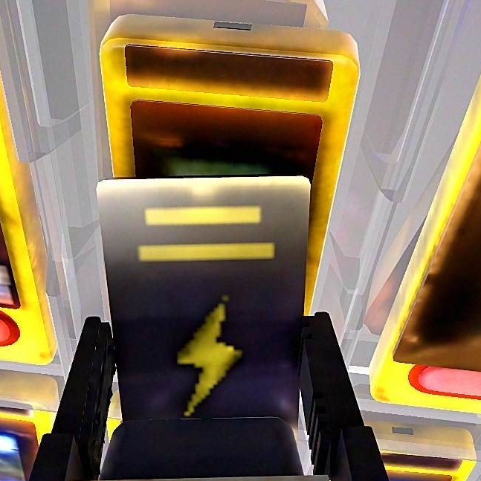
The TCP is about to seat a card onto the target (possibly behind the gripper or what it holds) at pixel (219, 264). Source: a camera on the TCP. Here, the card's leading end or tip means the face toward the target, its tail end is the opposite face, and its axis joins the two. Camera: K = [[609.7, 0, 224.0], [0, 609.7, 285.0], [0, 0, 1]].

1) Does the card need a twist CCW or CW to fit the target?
It needs a 4° twist CW.

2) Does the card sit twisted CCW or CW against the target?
It sits twisted 4° CCW.

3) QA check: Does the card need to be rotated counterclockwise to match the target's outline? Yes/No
No

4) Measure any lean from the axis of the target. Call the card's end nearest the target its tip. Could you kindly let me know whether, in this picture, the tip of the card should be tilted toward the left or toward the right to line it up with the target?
The tip should be tilted toward the right.

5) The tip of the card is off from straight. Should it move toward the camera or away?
toward

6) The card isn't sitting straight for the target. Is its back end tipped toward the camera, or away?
Toward

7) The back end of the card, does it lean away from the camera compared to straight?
No
